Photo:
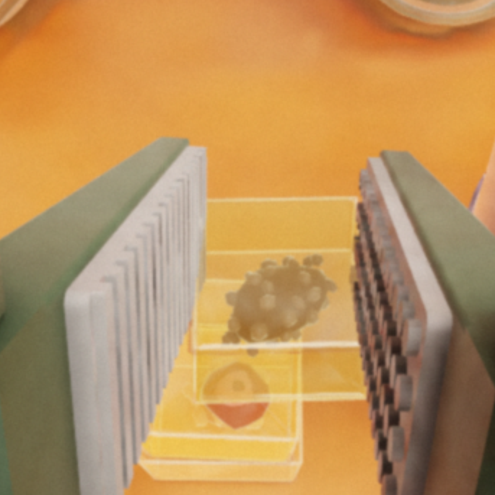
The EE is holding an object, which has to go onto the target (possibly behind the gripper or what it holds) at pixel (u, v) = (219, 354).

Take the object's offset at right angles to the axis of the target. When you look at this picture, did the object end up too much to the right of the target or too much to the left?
right
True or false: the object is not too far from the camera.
False
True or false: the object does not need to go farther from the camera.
True
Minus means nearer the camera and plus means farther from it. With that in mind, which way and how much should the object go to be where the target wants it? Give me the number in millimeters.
-3 mm
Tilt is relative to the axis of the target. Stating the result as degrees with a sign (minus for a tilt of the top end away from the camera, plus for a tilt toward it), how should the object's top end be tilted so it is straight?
+4°
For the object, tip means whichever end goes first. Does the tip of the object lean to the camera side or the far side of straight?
It leans to the camera side, by 4°.
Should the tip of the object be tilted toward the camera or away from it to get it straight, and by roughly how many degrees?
Away from the camera, 4°
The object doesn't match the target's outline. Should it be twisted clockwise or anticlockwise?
clockwise
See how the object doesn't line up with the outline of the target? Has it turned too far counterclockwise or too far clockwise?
counterclockwise
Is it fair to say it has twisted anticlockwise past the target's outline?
Yes
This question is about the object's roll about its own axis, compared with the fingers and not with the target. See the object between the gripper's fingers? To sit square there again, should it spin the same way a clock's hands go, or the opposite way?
It should spin the same way as a clock's hands, by 6°.
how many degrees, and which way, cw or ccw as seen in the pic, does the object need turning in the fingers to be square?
6° cw
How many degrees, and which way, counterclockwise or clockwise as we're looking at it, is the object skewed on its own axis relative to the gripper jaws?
6 degrees counterclockwise
